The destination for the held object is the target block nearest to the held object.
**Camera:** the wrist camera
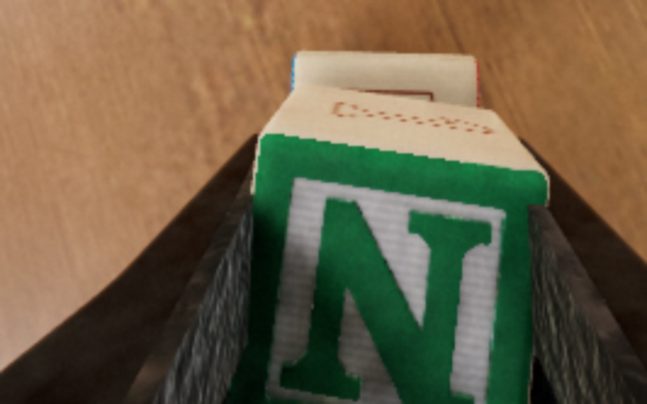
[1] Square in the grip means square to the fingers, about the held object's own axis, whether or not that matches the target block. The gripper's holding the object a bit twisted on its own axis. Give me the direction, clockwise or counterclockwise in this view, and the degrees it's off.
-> Clockwise, 7°
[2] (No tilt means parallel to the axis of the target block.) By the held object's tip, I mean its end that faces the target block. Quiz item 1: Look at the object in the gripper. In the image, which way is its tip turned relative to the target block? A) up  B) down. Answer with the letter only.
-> A
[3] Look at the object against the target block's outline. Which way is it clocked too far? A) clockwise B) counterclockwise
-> A
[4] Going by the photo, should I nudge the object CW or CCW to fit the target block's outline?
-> Nudge it 6° CCW.
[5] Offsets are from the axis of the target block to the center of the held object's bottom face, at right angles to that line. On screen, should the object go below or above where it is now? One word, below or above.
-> above
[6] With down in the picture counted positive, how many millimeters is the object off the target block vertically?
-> 6 mm
